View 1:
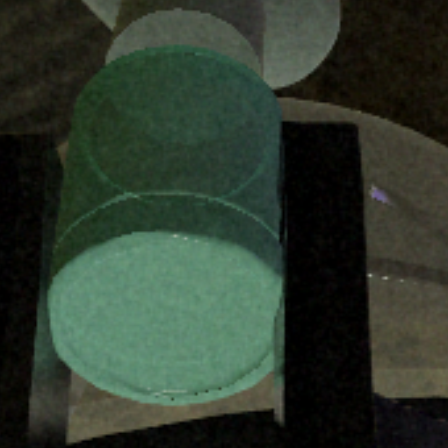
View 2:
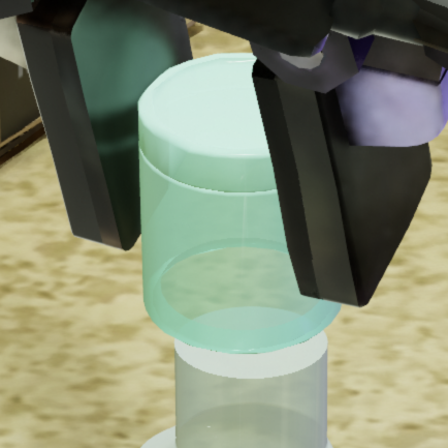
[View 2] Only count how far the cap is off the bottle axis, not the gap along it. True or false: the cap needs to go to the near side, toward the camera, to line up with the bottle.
False

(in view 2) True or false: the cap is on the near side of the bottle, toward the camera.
True

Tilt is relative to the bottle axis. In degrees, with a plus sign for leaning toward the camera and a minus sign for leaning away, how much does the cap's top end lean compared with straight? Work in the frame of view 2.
+7°

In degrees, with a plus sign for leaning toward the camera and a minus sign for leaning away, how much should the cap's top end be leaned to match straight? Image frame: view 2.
-7°

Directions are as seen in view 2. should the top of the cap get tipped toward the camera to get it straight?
no

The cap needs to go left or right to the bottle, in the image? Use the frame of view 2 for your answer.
Right

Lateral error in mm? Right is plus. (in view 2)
-0.9 mm

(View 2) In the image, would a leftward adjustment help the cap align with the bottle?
No
